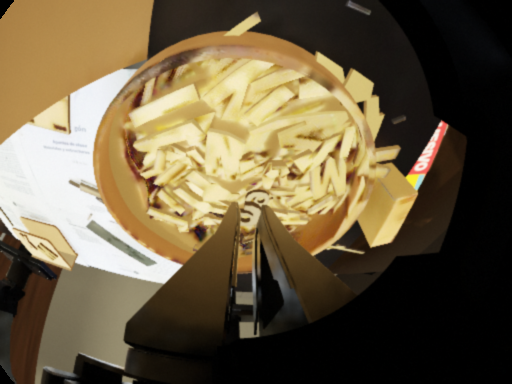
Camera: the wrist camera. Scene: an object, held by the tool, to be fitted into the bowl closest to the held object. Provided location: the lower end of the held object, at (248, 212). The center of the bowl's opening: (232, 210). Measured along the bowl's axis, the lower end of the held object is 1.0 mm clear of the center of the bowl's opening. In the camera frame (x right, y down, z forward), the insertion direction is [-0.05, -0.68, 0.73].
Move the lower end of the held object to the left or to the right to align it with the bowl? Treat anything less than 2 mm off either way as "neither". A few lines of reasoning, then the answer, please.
Leading end at (248, 212), bowl at (232, 210)
Gap along the axis ≈ 1.0 mm
Pushed straight in, it lands at (248, 211)
Its miss has a component of 16.1 px to the right
Scale that way ≈ 1.94 px/mm
Offset = 16.1 / 1.94 = 8.3 mm
Answer: left
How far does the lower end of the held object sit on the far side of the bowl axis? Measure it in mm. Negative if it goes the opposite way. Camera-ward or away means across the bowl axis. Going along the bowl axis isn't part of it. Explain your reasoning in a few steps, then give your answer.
Leading end at (248, 212), bowl at (232, 210)
Gap along the axis ≈ 1.0 mm
Pushed straight in, it lands at (248, 211)
Its miss has a component of 0.7 px further from the camera
Scale that way ≈ 1.29 px/mm
Offset = 0.7 / 1.29 = 0.5 mm
Answer: 0.5
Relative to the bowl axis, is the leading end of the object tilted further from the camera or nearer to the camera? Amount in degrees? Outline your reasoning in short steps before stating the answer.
Leading end at (248, 212)
10 mm back along its center line: (248, 228)
If it were straight, that would be at (248, 228)
The difference has a component of 0.1 px further from the camera
At about 1.25 px/mm, that's 0.1 / 1.25 = 0.1 mm
Its tail end leans asin(0.1 / 10) = 1° that way, so its leading end points nearer to the camera
Answer: nearer, 1 degree
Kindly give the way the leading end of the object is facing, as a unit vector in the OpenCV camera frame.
[-0.02, -0.69, 0.72]
